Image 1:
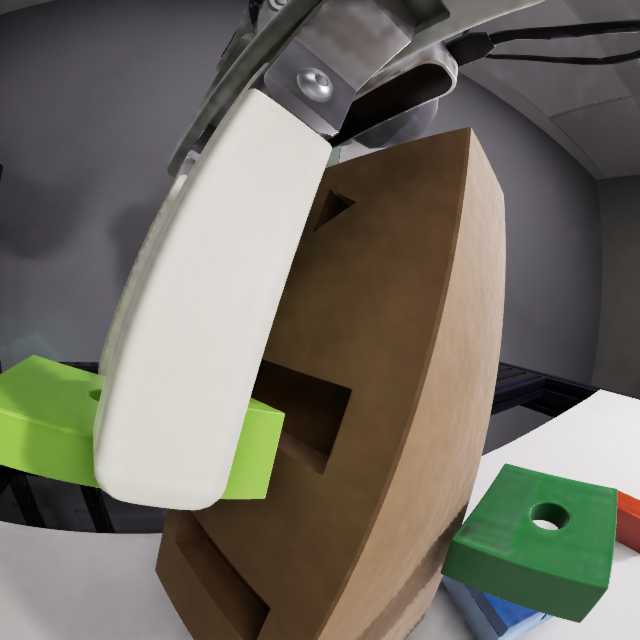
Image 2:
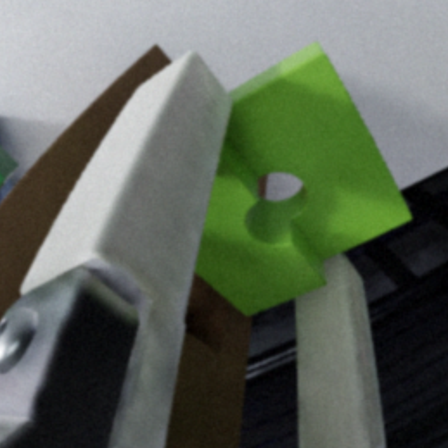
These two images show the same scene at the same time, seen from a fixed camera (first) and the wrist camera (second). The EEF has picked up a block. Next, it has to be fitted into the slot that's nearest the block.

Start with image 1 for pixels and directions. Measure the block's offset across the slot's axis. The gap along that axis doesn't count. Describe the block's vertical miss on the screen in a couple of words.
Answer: Too far down
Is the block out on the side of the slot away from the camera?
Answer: Yes
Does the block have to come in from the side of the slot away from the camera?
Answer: Yes
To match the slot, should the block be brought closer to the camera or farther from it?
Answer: Closer
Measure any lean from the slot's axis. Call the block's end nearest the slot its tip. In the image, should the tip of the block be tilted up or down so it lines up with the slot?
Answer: down
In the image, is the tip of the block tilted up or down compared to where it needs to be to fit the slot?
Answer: up
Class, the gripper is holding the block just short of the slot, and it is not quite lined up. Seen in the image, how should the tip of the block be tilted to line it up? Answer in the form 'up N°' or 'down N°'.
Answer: down 3°
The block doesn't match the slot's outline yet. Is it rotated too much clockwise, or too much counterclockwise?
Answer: It's rotated too much counterclockwise.
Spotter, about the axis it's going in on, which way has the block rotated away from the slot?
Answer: Counterclockwise
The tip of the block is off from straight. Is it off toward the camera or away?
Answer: toward
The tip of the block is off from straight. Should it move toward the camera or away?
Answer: away
